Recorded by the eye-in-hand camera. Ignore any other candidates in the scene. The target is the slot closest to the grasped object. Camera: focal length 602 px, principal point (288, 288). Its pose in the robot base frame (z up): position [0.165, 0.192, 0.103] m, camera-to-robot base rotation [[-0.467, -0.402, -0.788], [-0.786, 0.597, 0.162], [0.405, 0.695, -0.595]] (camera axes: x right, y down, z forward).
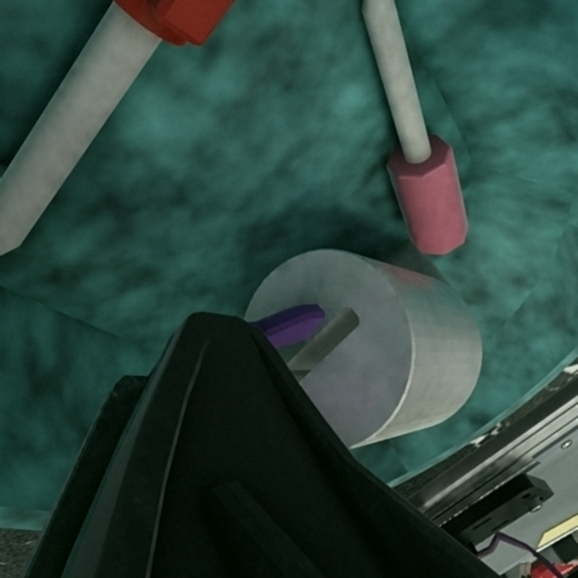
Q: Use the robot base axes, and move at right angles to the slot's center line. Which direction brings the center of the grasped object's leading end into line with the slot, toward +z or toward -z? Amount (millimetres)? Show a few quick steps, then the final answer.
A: Move toward the bottom of the picture ≈ 0.5 mm, along [-0.32, 0.59, 0.74]
Move away from the viewer ≈ -4.1 mm, along [-0.06, 0.77, -0.64]
z: 0.5 × 0.74 + -4.1 × -0.64 = 3.0 mm
Final answer: 3.0 mm +z
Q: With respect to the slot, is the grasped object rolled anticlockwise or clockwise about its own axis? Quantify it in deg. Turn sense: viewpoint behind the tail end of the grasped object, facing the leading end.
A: 5 deg anticlockwise
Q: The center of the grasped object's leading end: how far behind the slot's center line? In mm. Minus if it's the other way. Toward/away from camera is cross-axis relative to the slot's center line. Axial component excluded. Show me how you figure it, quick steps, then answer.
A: Leading end at (292, 345), slot at (318, 348)
Gap along the axis ≈ 3.4 mm
Pushed straight in, it lands at (301, 346)
Its miss has a component of 16.6 px away from the viewer
Scale that way ≈ 4.03 px/mm
Offset = 16.6 / 4.03 = 4.1 mm
Final answer: +4.1
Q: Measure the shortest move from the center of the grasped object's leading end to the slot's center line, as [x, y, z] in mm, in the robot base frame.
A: [0.1, -2.9, 3.0]
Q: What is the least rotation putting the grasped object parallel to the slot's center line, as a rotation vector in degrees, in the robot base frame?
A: [0, 4, -4]
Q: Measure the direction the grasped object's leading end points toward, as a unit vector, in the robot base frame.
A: [-0.91, -0.31, -0.28]
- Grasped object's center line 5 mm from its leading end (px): (279, 348)
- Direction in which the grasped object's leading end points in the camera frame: [0.55, -0.01, 0.83]
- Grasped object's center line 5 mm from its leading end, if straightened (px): (279, 345)
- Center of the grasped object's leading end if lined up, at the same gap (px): (309, 348)
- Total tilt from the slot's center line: 6 deg
